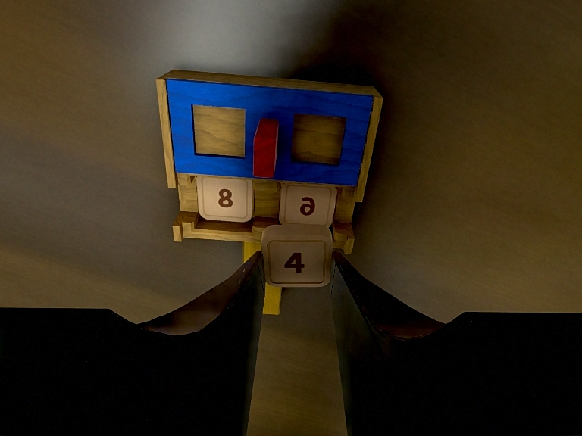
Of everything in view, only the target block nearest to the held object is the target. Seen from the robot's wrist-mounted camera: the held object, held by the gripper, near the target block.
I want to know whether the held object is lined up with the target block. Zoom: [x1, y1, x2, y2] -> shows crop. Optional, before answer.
[200, 140, 370, 310]
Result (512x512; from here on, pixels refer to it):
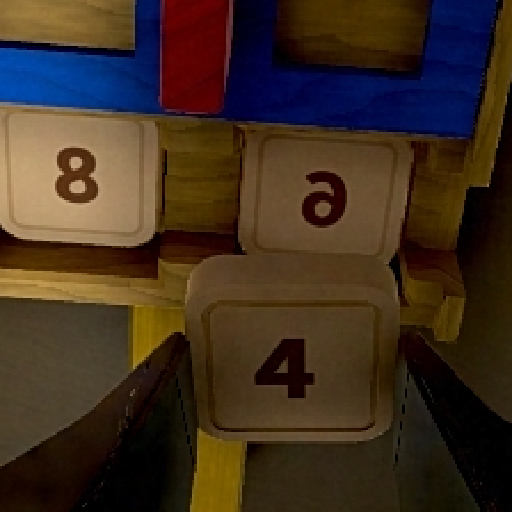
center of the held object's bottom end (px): [292, 333]
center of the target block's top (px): [323, 198]
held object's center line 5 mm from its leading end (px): [292, 357]
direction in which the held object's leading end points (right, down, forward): [0.02, -0.56, 0.83]
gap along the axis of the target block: 37.5 mm
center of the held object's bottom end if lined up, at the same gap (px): [329, 332]
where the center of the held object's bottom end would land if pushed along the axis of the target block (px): [292, 200]

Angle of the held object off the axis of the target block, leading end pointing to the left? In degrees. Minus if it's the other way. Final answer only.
0

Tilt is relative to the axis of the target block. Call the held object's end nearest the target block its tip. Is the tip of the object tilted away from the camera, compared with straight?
No

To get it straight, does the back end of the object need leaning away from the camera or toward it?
Toward the camera

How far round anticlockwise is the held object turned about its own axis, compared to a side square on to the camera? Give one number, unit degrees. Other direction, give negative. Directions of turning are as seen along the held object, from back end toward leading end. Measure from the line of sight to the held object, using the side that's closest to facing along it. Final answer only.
1

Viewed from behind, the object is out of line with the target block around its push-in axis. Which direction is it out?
Counterclockwise

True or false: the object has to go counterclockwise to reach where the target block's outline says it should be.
False.

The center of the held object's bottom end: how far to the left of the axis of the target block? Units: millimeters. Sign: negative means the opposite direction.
5.2

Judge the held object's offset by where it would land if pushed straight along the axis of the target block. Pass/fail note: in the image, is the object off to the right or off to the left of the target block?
Off to the left
